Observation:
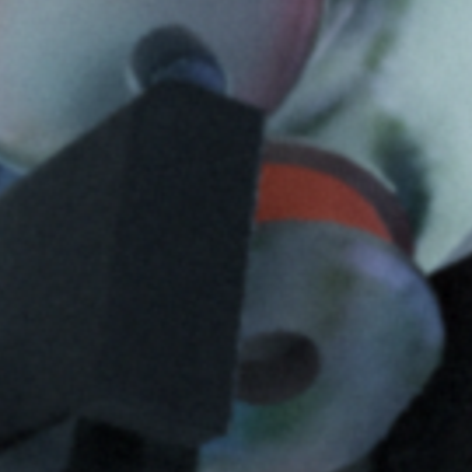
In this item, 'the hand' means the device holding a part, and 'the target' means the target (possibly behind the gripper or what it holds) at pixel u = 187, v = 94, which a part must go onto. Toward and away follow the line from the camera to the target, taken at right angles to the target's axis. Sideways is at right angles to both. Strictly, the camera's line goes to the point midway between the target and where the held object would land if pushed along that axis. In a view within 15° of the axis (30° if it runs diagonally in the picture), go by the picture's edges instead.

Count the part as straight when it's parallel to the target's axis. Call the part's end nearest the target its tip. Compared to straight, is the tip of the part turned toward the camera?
Yes

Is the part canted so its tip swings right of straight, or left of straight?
Right

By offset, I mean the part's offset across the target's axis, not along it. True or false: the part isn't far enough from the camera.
False

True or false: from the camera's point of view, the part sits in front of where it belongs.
False

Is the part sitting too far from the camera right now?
Yes
